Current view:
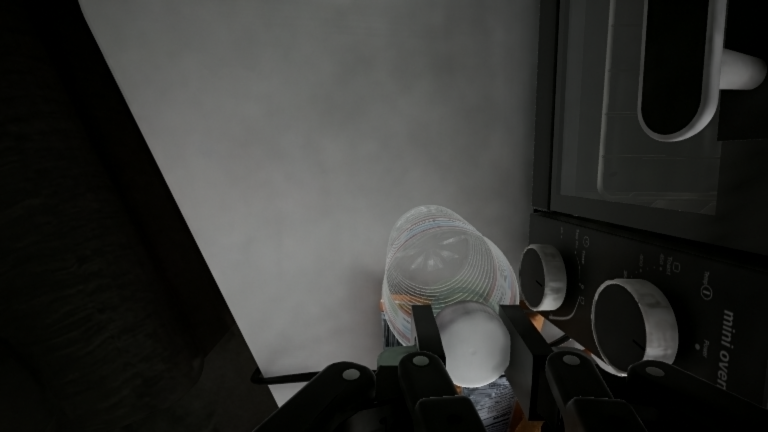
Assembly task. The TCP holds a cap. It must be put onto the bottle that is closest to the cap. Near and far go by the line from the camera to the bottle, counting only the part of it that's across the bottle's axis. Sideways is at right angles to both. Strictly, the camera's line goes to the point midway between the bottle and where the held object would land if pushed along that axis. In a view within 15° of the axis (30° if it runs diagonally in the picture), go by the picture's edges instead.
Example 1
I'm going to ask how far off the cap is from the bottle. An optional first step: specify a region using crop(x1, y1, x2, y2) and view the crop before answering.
crop(380, 240, 540, 400)
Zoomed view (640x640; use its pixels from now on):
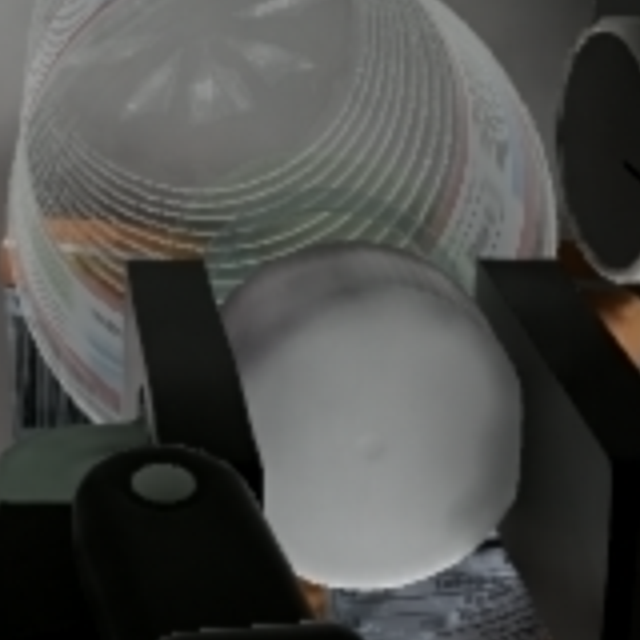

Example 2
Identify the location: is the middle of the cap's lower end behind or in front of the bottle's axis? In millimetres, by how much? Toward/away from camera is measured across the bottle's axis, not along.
0.1 mm in front

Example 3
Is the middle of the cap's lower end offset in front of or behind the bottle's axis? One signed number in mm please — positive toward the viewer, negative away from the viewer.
0.1

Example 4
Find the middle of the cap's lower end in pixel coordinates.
[345, 387]

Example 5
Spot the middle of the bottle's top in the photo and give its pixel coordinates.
[325, 334]

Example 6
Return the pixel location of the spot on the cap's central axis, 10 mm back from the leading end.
[369, 441]

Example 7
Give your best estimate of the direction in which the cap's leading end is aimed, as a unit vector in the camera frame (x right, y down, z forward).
[-0.02, -0.18, 0.98]

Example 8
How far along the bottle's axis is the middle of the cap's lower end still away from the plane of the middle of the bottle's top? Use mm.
13.1 mm

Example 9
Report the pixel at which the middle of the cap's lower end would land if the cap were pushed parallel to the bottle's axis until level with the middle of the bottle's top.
[324, 334]

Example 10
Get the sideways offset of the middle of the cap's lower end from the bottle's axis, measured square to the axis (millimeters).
0.1
